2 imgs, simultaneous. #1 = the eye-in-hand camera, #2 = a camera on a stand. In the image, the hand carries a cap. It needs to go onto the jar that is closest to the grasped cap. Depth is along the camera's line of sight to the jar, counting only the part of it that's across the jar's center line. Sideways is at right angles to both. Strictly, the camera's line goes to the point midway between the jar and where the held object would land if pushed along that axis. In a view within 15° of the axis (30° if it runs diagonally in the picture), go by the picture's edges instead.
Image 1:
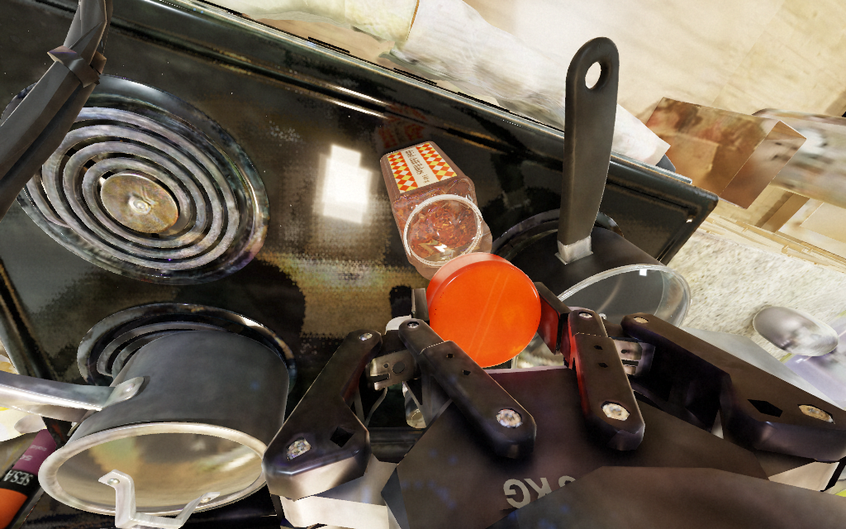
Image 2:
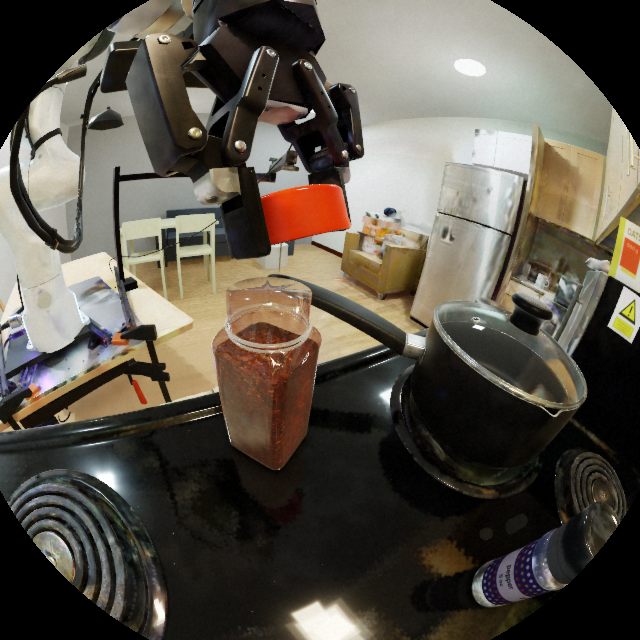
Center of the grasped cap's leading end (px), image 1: [475, 302]
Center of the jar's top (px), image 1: [452, 250]
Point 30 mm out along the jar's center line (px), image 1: [467, 279]
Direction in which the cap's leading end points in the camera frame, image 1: [-0.08, -0.23, 0.97]
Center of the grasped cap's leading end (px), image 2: [297, 239]
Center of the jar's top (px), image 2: [269, 290]
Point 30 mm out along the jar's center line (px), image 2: [272, 239]
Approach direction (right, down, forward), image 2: [-0.12, 0.87, 0.47]
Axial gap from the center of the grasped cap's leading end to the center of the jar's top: 32.4 mm
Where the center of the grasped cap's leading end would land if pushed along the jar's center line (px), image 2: [292, 296]
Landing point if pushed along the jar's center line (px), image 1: [458, 268]
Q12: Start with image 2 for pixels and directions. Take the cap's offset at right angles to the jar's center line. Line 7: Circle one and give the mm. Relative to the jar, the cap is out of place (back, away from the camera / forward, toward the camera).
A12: Forward, toward the camera, 7.0 mm
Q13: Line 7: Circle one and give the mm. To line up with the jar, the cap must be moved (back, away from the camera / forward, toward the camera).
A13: Back, away from the camera, 7.0 mm
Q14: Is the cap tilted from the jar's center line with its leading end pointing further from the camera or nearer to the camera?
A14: Nearer
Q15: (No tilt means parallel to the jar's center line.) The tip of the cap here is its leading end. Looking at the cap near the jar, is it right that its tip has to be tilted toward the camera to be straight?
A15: No
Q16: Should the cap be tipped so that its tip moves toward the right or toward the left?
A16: Its tip should move toward the left.
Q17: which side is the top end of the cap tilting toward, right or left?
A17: left
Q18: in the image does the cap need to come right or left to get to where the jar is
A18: left
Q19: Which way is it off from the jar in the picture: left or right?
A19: Right
